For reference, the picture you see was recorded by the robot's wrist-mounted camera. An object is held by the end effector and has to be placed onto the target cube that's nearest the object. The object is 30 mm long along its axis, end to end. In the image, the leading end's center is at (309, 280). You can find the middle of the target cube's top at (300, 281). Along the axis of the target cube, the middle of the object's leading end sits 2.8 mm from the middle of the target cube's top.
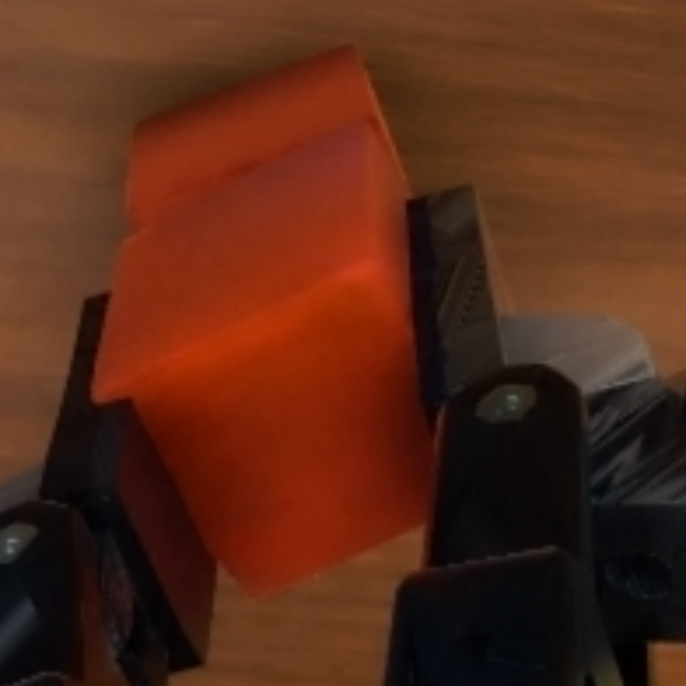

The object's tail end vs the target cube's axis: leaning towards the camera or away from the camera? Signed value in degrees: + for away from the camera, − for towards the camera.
+5

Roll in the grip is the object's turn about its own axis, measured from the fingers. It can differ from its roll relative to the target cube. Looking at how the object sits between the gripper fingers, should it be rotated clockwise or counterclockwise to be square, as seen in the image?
Clockwise

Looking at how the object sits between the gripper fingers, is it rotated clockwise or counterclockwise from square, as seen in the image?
Counterclockwise

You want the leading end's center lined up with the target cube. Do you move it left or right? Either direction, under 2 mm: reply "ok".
ok

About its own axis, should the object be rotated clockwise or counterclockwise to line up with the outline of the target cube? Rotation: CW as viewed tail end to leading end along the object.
clockwise

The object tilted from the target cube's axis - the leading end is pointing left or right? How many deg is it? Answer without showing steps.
5° right

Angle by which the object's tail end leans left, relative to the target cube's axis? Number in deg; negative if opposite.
+5

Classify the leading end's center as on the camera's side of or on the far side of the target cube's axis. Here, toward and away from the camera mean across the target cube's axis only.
camera's side
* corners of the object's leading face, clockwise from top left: (119, 237), (364, 112), (490, 321), (261, 430)
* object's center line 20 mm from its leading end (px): (310, 384)
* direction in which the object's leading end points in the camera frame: [-0.08, -0.54, 0.84]
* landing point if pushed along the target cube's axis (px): (308, 269)
